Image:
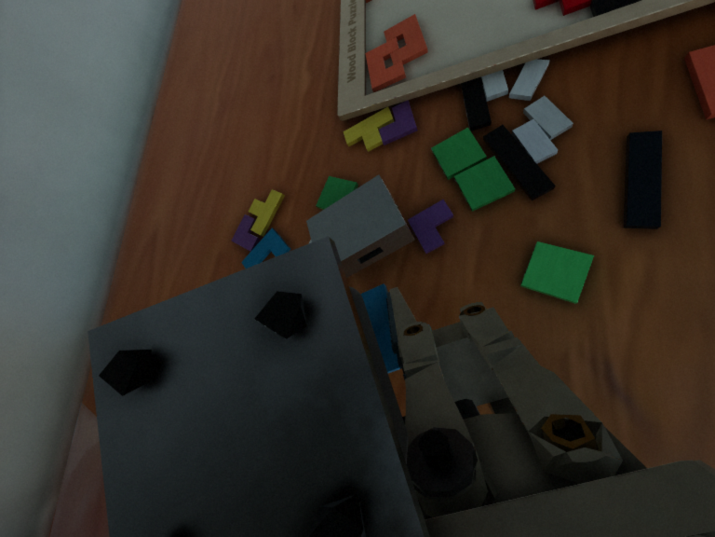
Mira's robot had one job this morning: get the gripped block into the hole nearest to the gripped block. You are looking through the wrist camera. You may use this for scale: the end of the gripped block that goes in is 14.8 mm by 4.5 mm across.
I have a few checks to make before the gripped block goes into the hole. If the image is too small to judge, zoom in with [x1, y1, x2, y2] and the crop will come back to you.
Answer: [240, 240, 440, 440]
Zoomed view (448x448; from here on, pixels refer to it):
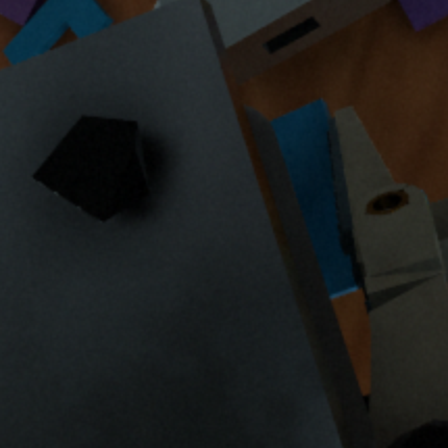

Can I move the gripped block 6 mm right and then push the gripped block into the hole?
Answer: Not yet. Swing the gripped block's tail end 3.5° right and 3.1° to the near side, pivoting on its leading end. Then make that move, and guide it straight in.

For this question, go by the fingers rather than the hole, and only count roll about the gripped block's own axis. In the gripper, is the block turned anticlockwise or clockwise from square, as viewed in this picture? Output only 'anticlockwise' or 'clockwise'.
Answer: anticlockwise

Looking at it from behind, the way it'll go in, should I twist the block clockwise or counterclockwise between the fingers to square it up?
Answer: clockwise
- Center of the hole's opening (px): (290, 35)
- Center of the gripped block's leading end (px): (298, 112)
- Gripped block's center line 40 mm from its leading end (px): (345, 268)
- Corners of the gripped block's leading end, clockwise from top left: (269, 121), (320, 98), (327, 103), (276, 126)
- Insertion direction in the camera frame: [-0.28, -0.78, 0.56]
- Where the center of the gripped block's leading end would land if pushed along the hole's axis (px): (271, 43)
